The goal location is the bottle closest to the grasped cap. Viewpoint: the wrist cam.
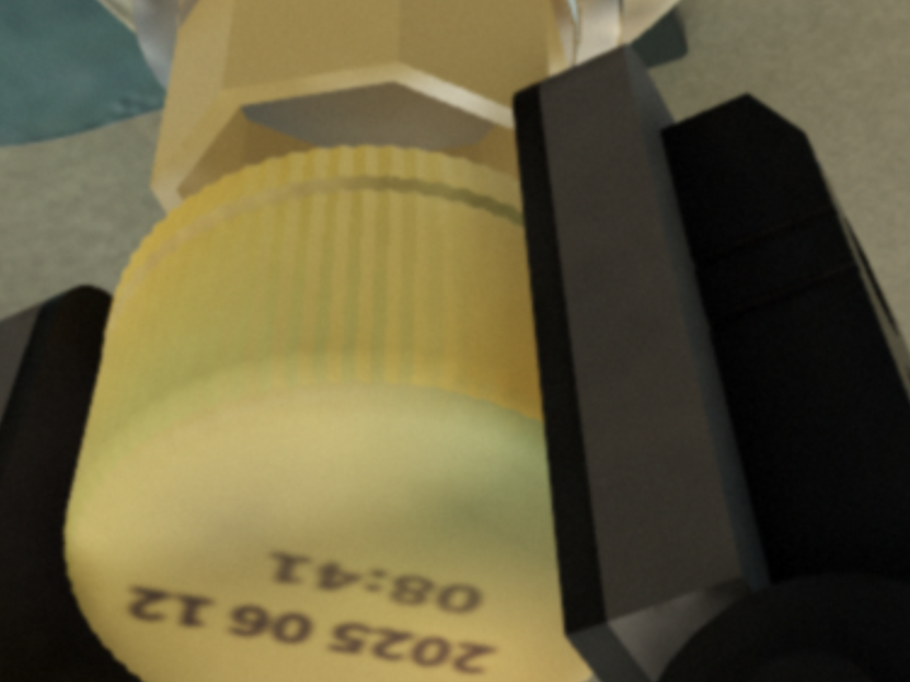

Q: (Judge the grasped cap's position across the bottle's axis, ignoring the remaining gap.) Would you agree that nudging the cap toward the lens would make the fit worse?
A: No
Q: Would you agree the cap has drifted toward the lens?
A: No
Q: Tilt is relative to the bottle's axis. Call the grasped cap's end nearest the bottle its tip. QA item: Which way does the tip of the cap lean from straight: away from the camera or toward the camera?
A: The tip leans 13° away from the camera.
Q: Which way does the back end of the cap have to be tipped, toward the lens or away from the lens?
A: Away from the lens
